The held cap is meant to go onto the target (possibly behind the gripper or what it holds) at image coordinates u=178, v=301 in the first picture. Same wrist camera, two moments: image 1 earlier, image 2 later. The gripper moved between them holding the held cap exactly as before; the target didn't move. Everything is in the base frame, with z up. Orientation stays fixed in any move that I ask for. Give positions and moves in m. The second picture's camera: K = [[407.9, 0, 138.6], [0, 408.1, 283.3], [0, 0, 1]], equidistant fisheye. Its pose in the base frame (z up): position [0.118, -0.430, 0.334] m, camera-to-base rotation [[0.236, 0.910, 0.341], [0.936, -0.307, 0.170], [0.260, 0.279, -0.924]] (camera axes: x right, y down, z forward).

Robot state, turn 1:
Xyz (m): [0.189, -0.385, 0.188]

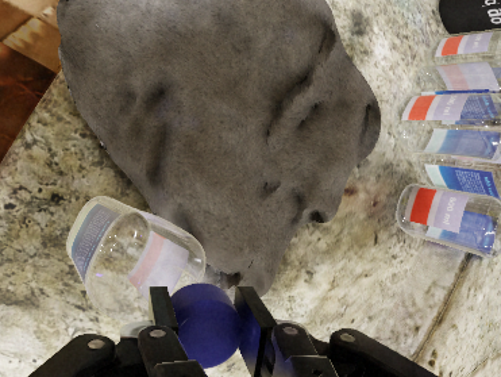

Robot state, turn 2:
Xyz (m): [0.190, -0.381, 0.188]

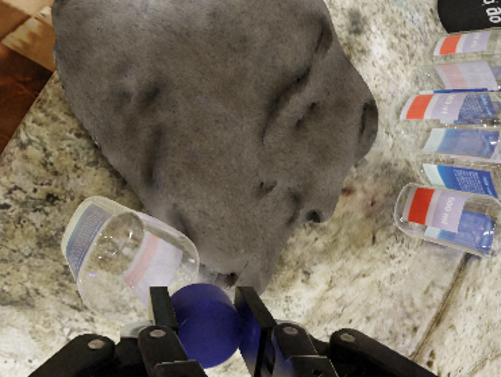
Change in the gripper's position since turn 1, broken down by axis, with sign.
[0.001, 0.004, 0.000]

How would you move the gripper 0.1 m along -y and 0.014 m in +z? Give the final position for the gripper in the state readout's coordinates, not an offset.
[0.190, -0.481, 0.202]
